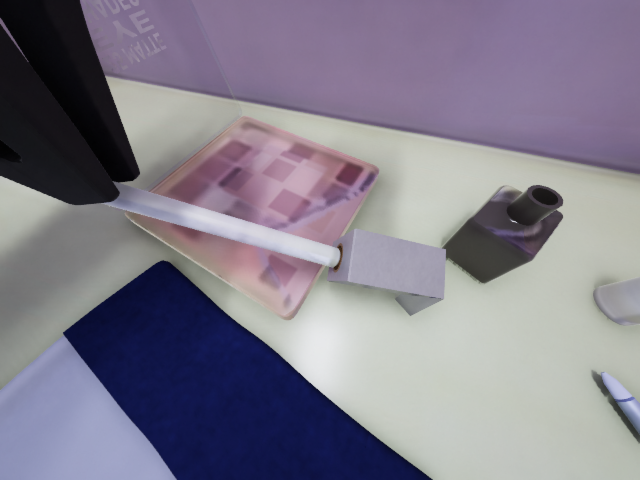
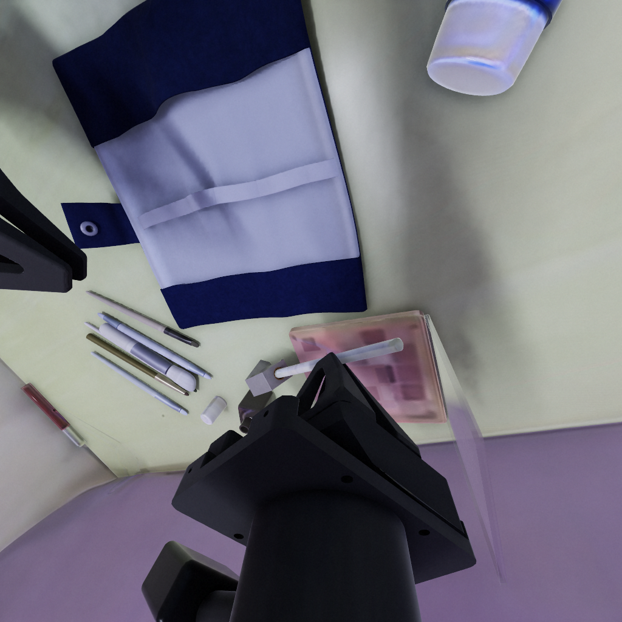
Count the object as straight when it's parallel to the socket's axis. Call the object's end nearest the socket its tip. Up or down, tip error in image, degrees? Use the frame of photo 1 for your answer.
Down 4°
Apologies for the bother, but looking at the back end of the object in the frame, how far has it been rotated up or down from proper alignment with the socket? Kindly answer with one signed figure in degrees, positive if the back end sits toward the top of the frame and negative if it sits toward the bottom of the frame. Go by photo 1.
+4°
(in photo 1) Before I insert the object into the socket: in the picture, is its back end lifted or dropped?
Lifted
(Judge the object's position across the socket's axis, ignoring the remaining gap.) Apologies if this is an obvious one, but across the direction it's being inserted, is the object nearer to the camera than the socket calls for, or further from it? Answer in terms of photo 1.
nearer
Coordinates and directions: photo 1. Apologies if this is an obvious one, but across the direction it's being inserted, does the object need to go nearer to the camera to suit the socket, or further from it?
further
